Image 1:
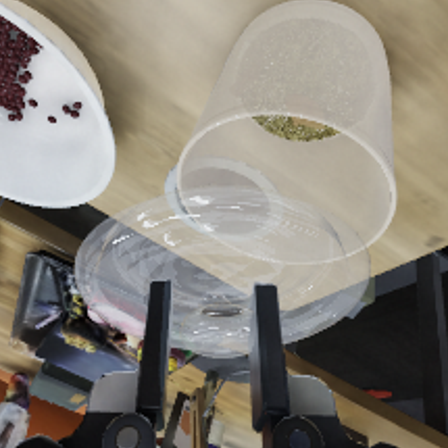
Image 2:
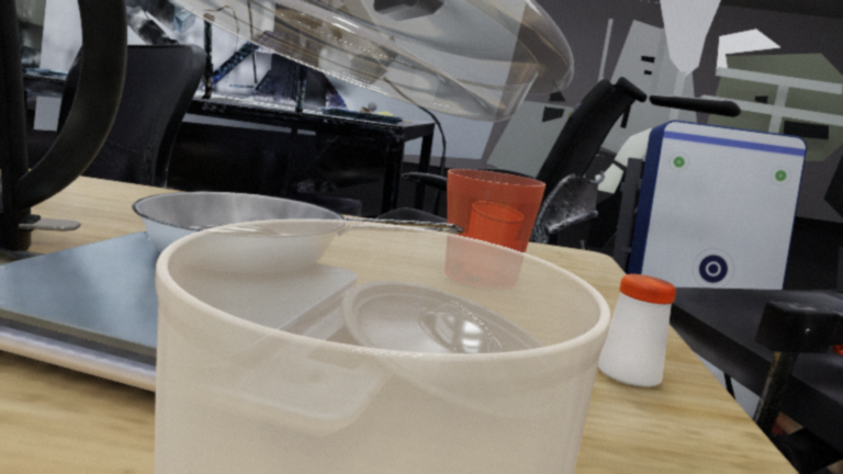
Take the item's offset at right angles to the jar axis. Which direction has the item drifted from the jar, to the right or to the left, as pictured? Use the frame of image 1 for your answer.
It has drifted to the left.
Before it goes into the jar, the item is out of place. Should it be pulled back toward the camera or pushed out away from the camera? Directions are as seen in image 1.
Pushed out
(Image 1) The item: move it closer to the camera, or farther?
Farther
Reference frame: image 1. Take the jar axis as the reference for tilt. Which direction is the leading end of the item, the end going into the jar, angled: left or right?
left
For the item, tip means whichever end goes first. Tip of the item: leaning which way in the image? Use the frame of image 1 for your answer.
Left
